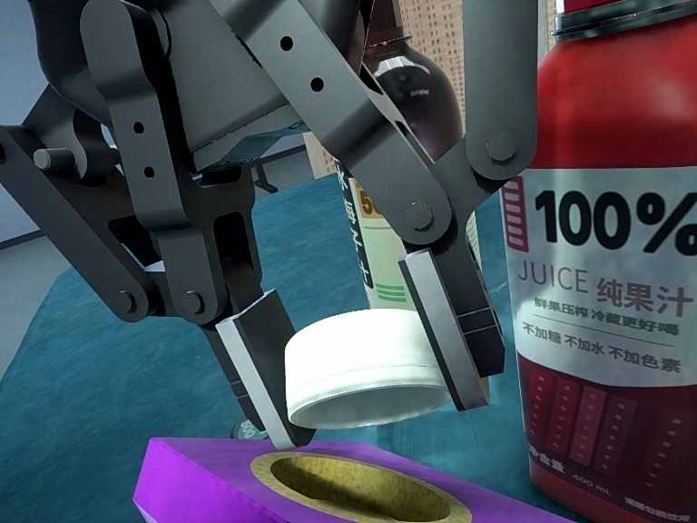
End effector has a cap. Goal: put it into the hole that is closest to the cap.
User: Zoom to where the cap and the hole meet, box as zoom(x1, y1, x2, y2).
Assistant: zoom(200, 223, 500, 523)
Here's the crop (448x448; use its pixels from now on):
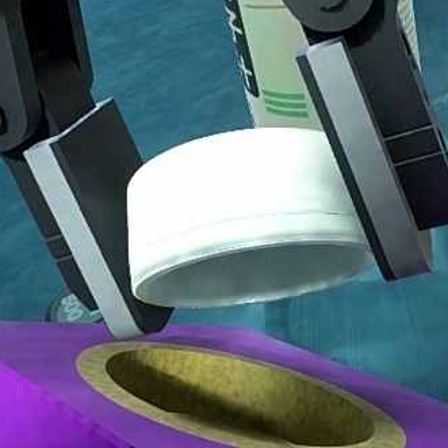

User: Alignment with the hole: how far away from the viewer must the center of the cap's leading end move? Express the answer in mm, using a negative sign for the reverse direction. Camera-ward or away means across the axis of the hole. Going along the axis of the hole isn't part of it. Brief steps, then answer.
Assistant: Leading end at x=259, y=278, hole at x=238, y=390
Gap along the axis ≈ 16.7 mm
Pushed straight in, it lands at x=238, y=390
Its miss has a component of 0.1 px away from the viewer
Scale that way ≈ 1.68 px/mm
Offset = 0.1 / 1.68 = 0.1 mm
=> -0.1

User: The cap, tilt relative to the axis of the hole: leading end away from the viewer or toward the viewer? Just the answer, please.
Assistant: Toward

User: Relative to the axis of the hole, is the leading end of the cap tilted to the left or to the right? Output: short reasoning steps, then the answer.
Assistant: Leading end at x=259, y=278
10 mm back along its center line: x=250, y=217
If it were straight, that would be at x=271, y=215
The difference has a component of 20.6 px to the left
At about 6.1 px/mm, that's 20.6 / 6.1 = 3.4 mm
Its back end leans asin(3.4 / 10) = 20° that way, so its leading end points to the right
=> Right
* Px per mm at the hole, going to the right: 6.5
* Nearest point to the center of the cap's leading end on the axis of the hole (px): x=259, y=278
